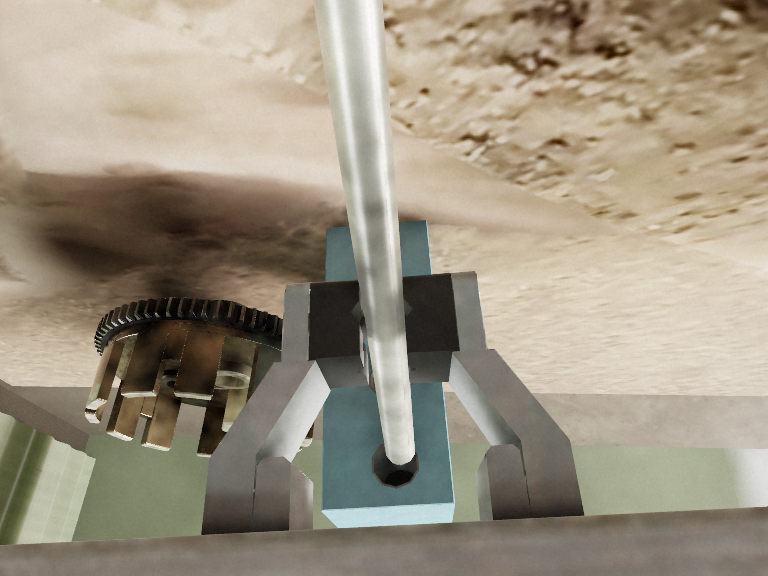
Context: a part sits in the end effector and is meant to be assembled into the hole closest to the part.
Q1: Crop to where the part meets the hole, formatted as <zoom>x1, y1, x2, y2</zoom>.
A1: <zoom>340, 410, 460, 530</zoom>
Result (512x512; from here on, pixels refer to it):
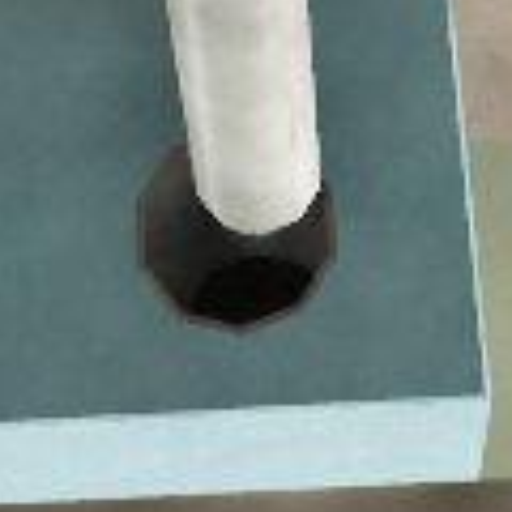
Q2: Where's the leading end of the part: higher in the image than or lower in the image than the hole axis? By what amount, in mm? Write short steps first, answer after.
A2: Leading end at (257, 172), hole at (235, 229)
Gap along the axis ≈ 15.9 mm
Pushed straight in, it lands at (268, 228)
Its miss has a component of 0.2 px toward the top of the picture
Scale that way ≈ 13.42 px/mm
Offset = 0.2 / 13.42 = 0.0 mm
Final answer: 0.0 mm
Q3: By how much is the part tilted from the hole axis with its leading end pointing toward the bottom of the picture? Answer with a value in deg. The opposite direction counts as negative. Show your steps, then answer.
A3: Leading end at (257, 172)
20 mm back along its center line: (241, 35)
If it were straight, that would be at (241, 88)
The difference has a component of 54.5 px toward the top of the picture
At about 15.48 px/mm, that's 54.5 / 15.48 = 3.5 mm
Its rear end leans asin(3.5 / 20) = 10° that way, so its leading end points toward the bottom of the picture
Final answer: 10
